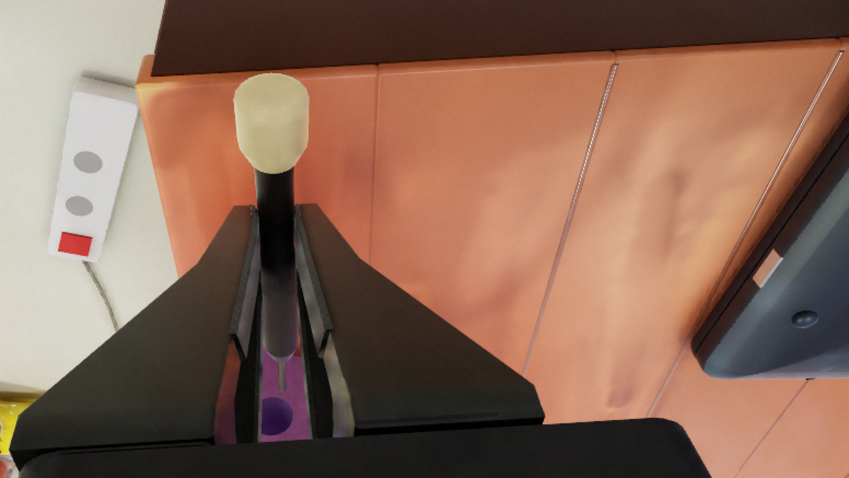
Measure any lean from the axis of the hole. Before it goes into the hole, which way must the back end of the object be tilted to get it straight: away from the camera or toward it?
The back end must be tilted 8° away from the camera.
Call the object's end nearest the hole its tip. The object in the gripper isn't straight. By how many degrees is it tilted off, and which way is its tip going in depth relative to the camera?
8°, tip away from the camera
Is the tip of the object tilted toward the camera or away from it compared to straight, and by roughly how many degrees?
Away from the camera, 8°
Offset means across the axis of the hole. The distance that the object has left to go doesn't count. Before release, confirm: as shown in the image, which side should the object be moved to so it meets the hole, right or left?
Left
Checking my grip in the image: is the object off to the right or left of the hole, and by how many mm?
Right, 3.7 mm
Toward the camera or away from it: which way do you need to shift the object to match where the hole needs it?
Away
